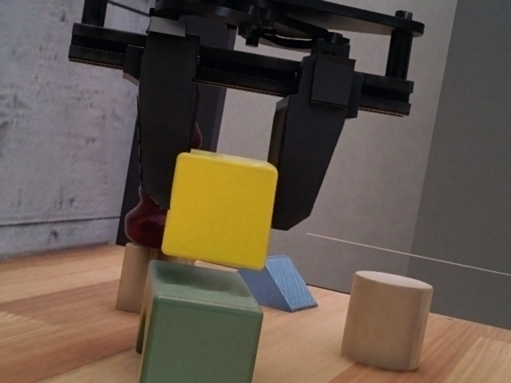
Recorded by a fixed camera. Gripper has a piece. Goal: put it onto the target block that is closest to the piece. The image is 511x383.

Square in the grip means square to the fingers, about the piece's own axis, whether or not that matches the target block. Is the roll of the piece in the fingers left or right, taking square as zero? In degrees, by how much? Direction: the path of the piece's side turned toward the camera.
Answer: 7° left
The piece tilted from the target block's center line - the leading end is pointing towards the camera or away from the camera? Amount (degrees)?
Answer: 1° away
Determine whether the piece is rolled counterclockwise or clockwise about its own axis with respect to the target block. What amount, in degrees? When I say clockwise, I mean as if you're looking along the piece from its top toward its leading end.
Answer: 7° clockwise
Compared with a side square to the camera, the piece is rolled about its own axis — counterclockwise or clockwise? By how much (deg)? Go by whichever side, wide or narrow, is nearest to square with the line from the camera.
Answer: 1° clockwise
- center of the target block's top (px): (202, 281)
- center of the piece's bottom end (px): (214, 255)
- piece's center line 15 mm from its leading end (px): (222, 205)
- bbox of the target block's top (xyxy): [149, 257, 265, 310]
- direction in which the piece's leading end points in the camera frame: [-0.17, 0.98, 0.08]
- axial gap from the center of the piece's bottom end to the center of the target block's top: 8.3 mm
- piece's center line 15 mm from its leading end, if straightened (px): (222, 205)
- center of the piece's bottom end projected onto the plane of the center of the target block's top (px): (209, 283)
